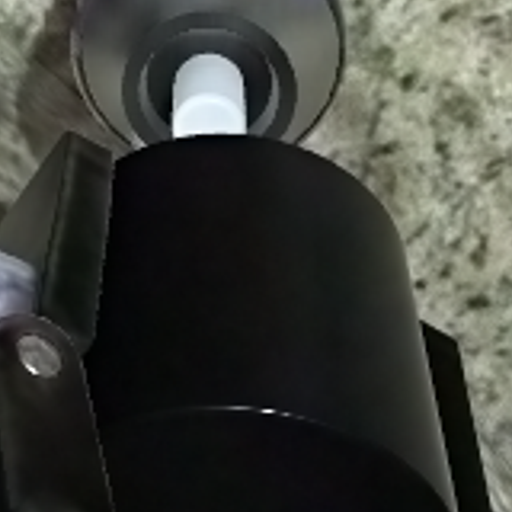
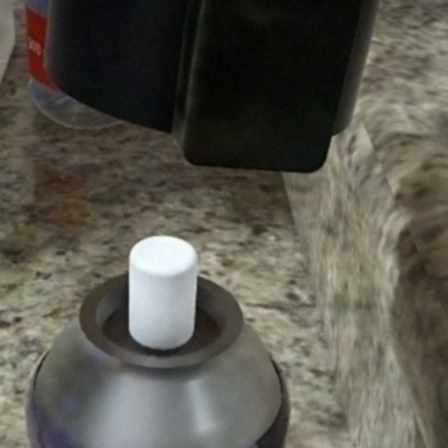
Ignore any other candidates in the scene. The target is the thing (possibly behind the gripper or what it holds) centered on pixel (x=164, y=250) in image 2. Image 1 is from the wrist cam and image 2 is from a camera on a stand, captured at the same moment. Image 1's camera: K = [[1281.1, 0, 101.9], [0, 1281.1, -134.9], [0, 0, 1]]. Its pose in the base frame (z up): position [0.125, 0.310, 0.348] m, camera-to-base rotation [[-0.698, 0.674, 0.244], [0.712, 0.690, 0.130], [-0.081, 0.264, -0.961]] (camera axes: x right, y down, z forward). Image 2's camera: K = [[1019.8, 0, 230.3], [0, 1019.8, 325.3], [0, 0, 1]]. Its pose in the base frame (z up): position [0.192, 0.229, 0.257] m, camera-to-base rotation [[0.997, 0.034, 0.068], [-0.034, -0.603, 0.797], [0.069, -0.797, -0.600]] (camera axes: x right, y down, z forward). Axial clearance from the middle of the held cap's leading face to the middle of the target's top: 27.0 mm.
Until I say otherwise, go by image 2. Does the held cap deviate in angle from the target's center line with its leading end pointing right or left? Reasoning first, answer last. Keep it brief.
Leading end at (200, 86)
10 mm back along its center line: (210, 26)
If it were straight, that would be at (203, 28)
The difference has a component of 6.7 px right
At about 6.25 px/mm, that's 6.7 / 6.25 = 1.1 mm
Its tail end leans asin(1.1 / 10) = 6° that way, so its leading end points left
=> Left
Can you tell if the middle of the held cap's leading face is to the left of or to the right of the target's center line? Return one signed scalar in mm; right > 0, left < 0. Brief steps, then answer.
Leading end at (200, 86), target at (164, 250)
Gap along the axis ≈ 27.0 mm
Pushed straight on, it lands at (192, 226)
Its miss has a component of 27.7 px right
Scale that way ≈ 5.63 px/mm
Offset = 27.7 / 5.63 = 4.9 mm
=> 4.9
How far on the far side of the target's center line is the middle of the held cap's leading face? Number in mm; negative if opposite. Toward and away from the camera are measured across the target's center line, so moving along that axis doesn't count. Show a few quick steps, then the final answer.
Image 2: leading end at (200, 86), target at (164, 250)
Image 1: leading end at (224, 280), target at (208, 130)
Let g be the gap along the axis, d the offset away from image 2's camera, and s the offset to the right in image 2
s ≈ 4.9 mm
In image 2 it looks 27.3 mm out along the axis: 0.84 g + 0.54 d - 0.01 s = 27.3
In image 1 it looks 2.4 mm across the axis (right is positive): 0.69 d - 0.73 s = 2.4
Solving: g = 27.0 mm, d = 8.7 mm
=> 8.7
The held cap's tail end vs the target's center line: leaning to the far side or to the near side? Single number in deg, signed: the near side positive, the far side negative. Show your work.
If it were straight, the held cap would be seen about 66° from end-on
It's seen about 73° from end-on
Its tail end leans 73 - 66 = 7° to the far side, so its leading end points to the near side
=> -7
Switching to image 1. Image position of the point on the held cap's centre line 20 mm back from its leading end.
(227, 390)
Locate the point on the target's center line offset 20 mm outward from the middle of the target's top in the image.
(208, 193)
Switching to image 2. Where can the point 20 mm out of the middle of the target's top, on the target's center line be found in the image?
(167, 147)
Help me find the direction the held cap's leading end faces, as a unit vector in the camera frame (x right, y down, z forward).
[-0.17, 0.85, 0.49]
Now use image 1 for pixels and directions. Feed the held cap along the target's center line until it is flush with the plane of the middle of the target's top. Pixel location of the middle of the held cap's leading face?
(223, 184)
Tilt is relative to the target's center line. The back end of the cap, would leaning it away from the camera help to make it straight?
No
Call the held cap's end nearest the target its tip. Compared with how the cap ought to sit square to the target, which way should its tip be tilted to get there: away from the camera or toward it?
Away from the camera
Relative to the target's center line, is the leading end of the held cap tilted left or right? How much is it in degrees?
0 degrees
